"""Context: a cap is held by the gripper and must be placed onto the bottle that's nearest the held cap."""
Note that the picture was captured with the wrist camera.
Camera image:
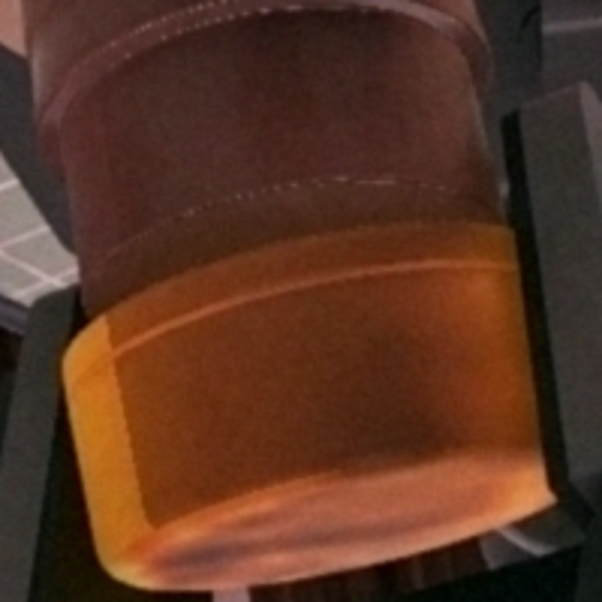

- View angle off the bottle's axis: 67.1°
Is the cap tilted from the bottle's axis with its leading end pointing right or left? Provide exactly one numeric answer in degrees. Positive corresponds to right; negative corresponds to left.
-1.6
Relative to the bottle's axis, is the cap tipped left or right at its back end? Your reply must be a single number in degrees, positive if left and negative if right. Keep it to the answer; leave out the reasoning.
-1.6
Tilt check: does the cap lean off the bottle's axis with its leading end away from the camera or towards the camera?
Towards
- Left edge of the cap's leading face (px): (66, 378)
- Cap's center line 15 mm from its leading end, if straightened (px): (348, 506)
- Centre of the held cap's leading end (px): (312, 323)
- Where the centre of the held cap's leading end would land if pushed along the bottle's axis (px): (304, 279)
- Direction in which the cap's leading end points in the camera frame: [-0.21, -0.91, 0.36]
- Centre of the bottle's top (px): (298, 281)
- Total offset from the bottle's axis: 1 mm
